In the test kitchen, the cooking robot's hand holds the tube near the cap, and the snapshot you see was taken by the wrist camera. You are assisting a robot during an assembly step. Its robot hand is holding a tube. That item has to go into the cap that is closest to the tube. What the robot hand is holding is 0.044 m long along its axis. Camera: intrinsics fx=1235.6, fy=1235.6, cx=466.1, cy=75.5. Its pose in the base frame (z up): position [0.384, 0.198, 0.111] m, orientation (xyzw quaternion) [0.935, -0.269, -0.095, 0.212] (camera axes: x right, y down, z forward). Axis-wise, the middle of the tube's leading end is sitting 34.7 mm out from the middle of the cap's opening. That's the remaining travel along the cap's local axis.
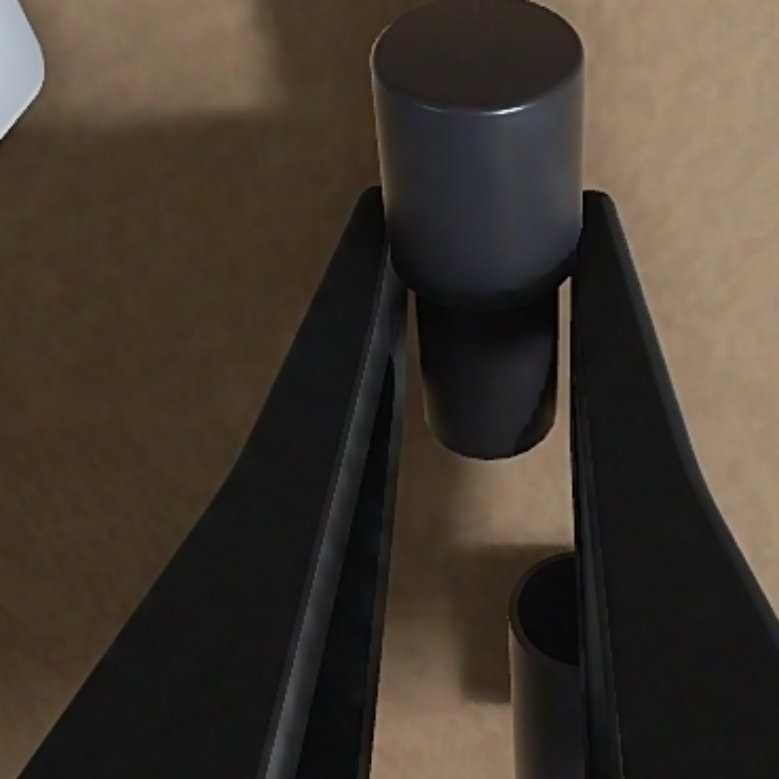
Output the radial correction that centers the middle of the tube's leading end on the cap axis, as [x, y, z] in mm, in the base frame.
[8.2, -4.8, -4.7]
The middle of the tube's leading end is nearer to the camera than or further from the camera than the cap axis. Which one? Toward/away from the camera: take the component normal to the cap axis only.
Nearer
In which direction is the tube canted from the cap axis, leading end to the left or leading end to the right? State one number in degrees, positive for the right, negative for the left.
-1
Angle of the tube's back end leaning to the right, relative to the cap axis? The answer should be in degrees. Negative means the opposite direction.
1
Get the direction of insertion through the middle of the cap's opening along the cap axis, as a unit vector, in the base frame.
[-0.51, -0.86, 0.00]
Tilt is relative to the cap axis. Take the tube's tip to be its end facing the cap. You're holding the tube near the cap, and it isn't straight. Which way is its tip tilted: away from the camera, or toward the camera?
away
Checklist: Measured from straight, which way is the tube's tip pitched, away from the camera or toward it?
The tip is pitched 8° away from the camera.
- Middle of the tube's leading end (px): (490, 405)
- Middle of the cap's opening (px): (583, 609)
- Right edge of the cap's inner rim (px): (650, 609)
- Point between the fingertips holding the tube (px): (488, 217)
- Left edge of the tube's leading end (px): (423, 405)
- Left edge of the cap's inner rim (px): (516, 608)
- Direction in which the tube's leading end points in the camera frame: [0.04, 0.82, 0.57]
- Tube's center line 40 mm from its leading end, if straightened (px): (475, 49)
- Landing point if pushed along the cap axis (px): (500, 641)
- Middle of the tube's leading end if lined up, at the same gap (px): (583, 375)
